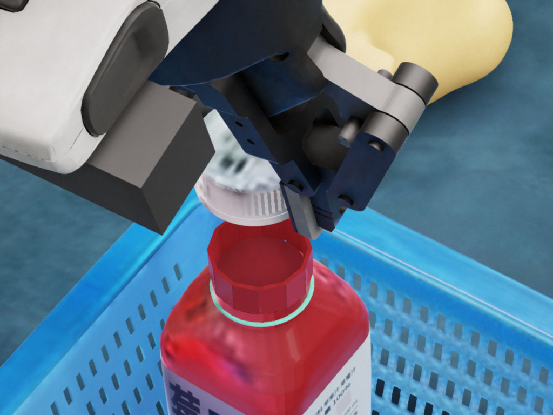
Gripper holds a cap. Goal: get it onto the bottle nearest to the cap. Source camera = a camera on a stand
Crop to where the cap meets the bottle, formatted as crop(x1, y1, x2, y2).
crop(160, 130, 410, 380)
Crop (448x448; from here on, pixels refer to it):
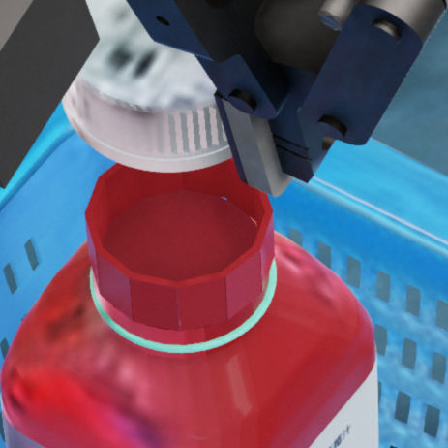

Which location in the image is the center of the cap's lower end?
(173, 81)

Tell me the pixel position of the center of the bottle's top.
(178, 212)

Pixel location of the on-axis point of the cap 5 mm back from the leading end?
(171, 64)

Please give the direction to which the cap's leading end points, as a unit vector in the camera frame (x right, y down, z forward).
[0.05, 0.61, 0.79]

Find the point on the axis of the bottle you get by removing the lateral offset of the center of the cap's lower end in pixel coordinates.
(170, 96)

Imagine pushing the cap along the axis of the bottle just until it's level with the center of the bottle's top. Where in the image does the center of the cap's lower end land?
(181, 198)

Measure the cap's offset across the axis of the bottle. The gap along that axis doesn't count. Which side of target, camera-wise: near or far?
Far.

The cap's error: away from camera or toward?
Away from the camera.

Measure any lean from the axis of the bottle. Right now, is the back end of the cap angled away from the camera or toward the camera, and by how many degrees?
Toward the camera, 2 degrees

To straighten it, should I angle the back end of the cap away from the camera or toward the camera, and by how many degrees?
Away from the camera, 2 degrees

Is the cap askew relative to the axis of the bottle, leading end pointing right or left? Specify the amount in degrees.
Right, 1 deg
